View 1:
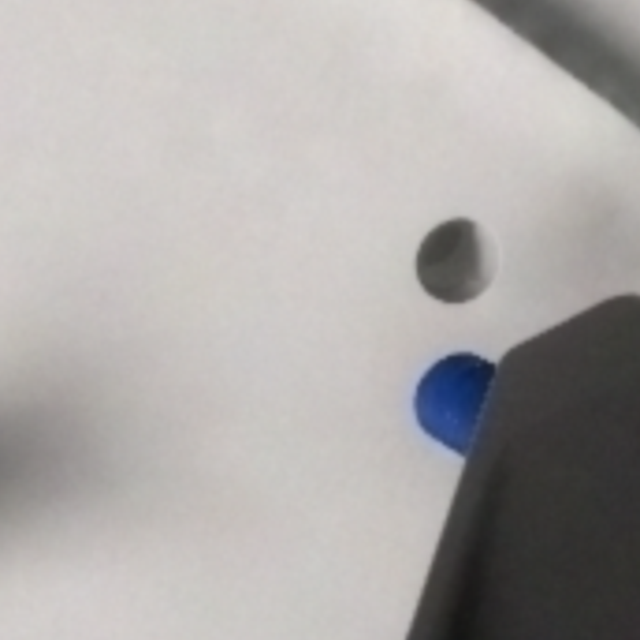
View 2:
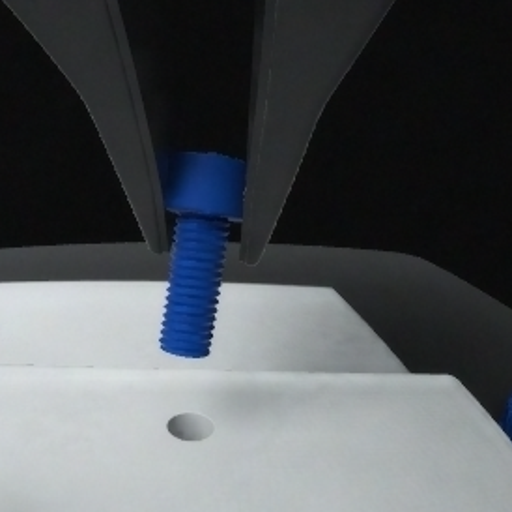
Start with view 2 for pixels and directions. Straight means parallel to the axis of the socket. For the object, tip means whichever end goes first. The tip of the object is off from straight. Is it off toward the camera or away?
toward
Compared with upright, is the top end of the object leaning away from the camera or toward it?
away
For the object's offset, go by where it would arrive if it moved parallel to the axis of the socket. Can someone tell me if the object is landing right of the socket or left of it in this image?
It's landing left of it.
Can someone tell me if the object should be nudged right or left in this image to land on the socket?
It should be nudged right.
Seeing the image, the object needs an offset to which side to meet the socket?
The right
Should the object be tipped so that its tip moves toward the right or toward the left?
Its tip should move toward the right.
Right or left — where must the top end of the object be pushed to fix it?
It must be pushed to the left.
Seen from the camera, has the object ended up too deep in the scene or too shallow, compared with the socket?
Too shallow
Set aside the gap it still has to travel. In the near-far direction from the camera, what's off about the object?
It's too near the camera.
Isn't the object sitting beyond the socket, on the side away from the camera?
No
